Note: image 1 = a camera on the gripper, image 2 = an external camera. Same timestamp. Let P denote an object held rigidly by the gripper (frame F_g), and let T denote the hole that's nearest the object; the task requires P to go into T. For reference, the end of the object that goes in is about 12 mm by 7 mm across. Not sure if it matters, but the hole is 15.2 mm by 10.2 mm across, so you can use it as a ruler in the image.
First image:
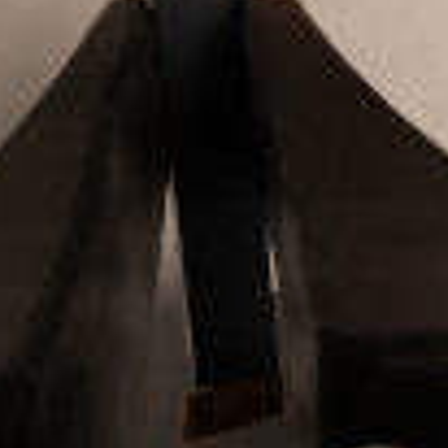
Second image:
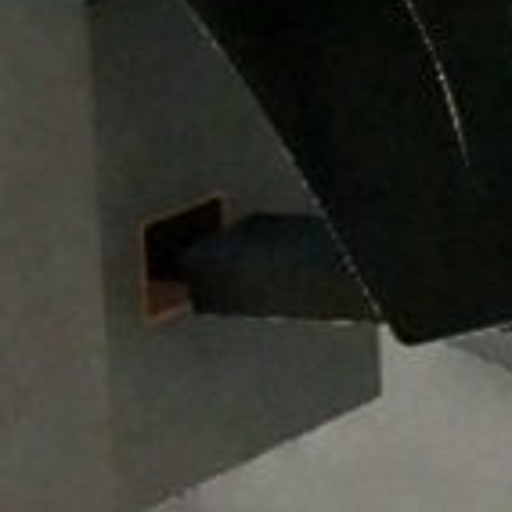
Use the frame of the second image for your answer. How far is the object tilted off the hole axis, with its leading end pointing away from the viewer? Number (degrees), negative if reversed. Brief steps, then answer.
Leading end at (223,263)
10 mm back along its center line: (287,266)
If it were straight, that would be at (303,271)
The difference has a component of 13.9 px toward the viewer
At about 4.96 px/mm, that's 13.9 / 4.96 = 2.8 mm
Its tail end leans asin(2.8 / 10) = 16° that way, so its leading end points away from the viewer
Answer: 16

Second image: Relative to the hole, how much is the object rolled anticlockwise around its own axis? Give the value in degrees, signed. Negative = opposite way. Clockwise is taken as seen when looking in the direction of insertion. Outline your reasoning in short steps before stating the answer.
Across its leading end, its midline runs from (214,233) to (232,293)
Matched to the hole, that would run from (218,231) to (227,295)
So it's rolled about 11° anticlockwise
Answer: 11

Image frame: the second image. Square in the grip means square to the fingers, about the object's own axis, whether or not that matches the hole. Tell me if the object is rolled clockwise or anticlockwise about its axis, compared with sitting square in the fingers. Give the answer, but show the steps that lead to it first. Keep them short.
Across its leading end, its midline runs from (214,233) to (232,293)
Square in the fingers, that would run from (218,231) to (228,295)
So it's rolled about 11° anticlockwise
Answer: anticlockwise

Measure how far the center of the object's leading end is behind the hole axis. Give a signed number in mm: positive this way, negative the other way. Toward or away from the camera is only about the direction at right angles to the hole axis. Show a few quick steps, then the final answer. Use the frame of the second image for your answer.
The second image: leading end at (223,263), hole at (185,256)
The first image: leading end at (233,365), hole at (233,404)
Let g be the gap along the axis, d the offset away from the second image's camera, and s the offset downward in the second image
s ≈ 0.3 mm
In the second image it looks 4.1 mm out along the axis: 0.84 g + 0.54 d = 4.1
In the first image it looks 2.0 mm across the axis (right is positive): -0.86 d + 0.51 s = 2.0
Solving: g = 6.3 mm, d = -2.1 mm
Answer: -2.1
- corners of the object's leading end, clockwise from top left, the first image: (188,356), (267,340), (279,374), (197,391)
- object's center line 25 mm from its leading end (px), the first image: (218,214)
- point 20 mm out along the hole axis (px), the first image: (186,285)
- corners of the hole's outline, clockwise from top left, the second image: (143,226), (221,195), (225,286), (148,319)
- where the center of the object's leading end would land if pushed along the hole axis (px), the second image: (174,258)
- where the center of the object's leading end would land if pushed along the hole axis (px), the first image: (247,402)
